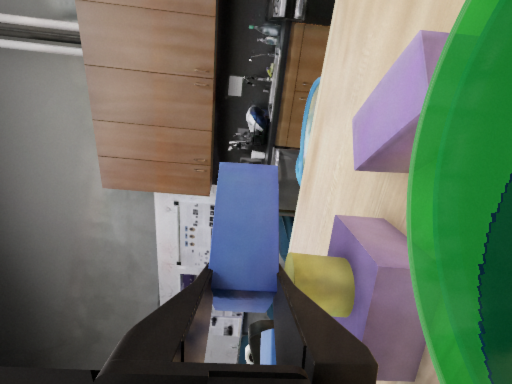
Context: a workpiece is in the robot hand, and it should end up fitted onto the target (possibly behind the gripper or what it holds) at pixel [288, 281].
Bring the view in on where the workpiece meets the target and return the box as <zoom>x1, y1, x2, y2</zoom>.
<zoom>180, 124, 440, 384</zoom>
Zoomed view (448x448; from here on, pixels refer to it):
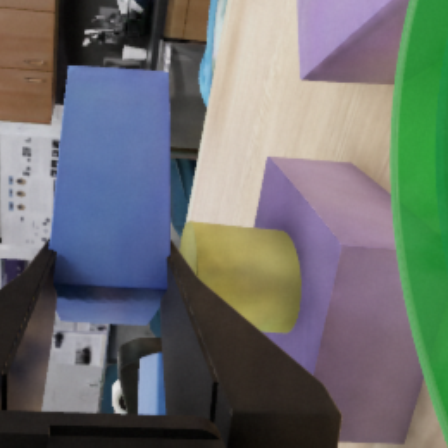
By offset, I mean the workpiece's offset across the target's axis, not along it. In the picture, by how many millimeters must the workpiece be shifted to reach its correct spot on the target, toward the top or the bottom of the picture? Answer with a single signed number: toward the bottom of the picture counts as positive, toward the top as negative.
+23.5 mm
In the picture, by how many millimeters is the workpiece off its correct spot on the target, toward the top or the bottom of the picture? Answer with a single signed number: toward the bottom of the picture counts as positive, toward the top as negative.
-23.5 mm
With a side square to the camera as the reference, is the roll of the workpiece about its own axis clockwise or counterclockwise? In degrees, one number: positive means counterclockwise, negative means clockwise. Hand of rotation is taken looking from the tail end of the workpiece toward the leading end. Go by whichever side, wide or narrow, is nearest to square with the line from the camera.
20
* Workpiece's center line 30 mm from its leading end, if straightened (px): x=80, y=202
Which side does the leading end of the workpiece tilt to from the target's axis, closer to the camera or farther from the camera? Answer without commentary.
Closer
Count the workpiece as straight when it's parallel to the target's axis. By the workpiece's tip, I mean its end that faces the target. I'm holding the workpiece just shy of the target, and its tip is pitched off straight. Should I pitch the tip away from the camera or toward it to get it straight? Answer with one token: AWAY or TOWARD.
AWAY
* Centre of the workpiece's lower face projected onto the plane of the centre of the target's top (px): x=189, y=209
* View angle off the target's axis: 79 degrees
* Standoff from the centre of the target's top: 12.5 mm
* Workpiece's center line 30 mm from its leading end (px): x=80, y=203
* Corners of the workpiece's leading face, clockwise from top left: x=169, y=68, x=172, y=291, x=147, y=327, x=149, y=157
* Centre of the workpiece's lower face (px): x=157, y=207
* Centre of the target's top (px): x=186, y=271
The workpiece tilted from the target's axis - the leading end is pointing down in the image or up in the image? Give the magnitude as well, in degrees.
Up, 1 degree
